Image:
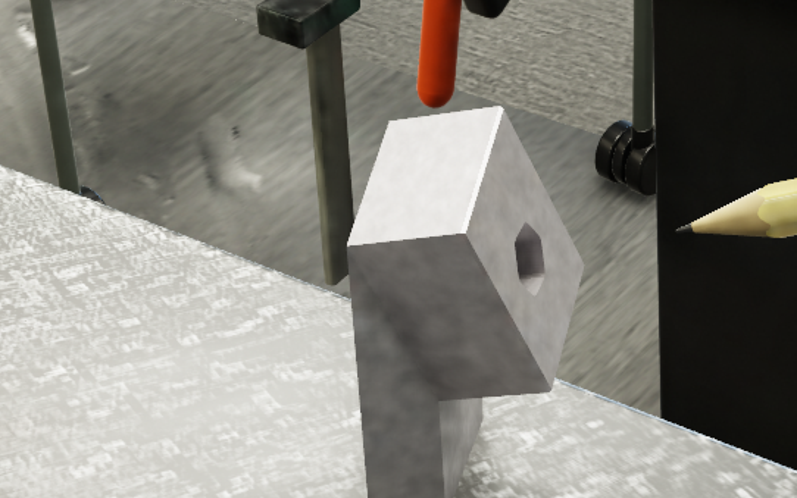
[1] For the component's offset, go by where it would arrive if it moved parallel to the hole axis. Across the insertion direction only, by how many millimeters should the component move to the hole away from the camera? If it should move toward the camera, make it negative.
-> -0.9 mm
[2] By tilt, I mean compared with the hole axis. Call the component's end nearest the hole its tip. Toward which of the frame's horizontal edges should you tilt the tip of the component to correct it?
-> Toward the top edge
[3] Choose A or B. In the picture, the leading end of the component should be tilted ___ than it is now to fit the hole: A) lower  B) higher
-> B
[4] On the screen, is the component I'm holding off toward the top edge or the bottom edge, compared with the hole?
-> top
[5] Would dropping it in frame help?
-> Yes
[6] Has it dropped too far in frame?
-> No
